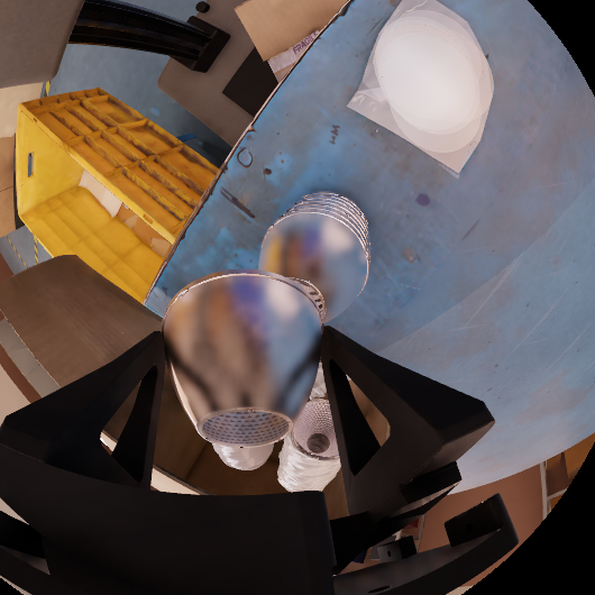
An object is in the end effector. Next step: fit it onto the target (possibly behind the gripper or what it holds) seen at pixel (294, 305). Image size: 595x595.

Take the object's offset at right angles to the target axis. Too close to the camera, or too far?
Too far.
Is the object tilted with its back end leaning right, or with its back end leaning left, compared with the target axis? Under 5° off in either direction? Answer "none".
Right
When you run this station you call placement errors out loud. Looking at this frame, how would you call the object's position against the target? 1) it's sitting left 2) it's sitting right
1
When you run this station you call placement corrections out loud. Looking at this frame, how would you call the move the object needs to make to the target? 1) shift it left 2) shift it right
2
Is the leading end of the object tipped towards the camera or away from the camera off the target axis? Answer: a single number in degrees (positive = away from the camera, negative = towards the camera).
+10
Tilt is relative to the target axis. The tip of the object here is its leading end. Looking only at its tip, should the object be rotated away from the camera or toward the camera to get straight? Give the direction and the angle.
Toward the camera, 10°
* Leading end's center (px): (242, 338)
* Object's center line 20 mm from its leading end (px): (243, 374)
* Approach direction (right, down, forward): [0.42, -0.47, 0.77]
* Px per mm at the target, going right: 2.0
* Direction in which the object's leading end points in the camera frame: [-0.02, -0.51, 0.86]
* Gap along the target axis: 28.4 mm
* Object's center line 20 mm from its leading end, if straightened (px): (220, 370)
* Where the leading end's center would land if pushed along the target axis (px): (265, 302)
